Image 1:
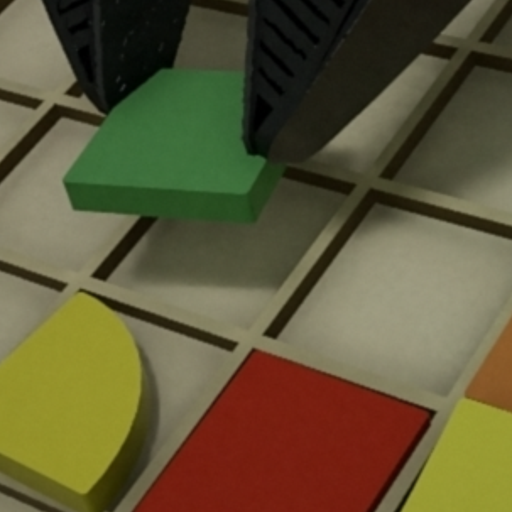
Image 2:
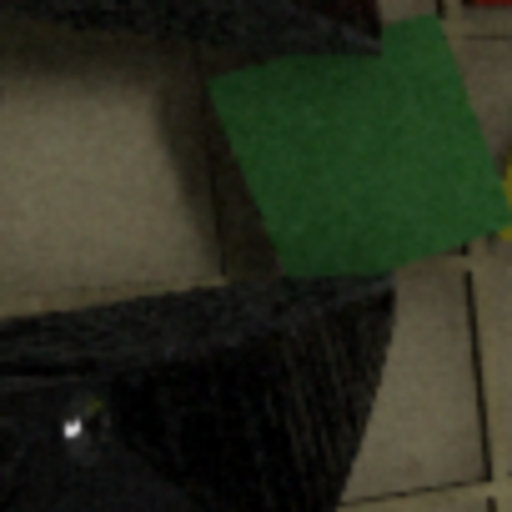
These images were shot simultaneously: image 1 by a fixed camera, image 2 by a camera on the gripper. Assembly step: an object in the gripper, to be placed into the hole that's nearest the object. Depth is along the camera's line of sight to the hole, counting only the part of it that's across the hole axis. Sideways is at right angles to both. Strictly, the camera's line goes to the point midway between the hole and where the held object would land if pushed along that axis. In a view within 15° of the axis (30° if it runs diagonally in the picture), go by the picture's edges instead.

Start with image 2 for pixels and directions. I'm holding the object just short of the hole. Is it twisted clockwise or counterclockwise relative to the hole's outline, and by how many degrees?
Counterclockwise, 16 degrees.

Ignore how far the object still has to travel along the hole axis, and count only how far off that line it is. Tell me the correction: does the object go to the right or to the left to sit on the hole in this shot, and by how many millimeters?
To the right, 2 millimeters

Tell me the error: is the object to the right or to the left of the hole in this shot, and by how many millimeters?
To the left, 2 millimeters

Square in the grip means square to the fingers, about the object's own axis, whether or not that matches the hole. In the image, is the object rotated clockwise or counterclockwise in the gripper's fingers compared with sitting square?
counterclockwise

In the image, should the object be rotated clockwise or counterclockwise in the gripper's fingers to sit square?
clockwise

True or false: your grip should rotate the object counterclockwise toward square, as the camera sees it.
False

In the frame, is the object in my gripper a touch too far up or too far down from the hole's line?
down

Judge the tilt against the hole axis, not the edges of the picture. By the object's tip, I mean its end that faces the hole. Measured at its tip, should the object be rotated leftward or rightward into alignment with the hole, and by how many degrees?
Leftward, 9°

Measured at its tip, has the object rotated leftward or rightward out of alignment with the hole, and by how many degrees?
Rightward, 9°

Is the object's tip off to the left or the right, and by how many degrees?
The right, 9°
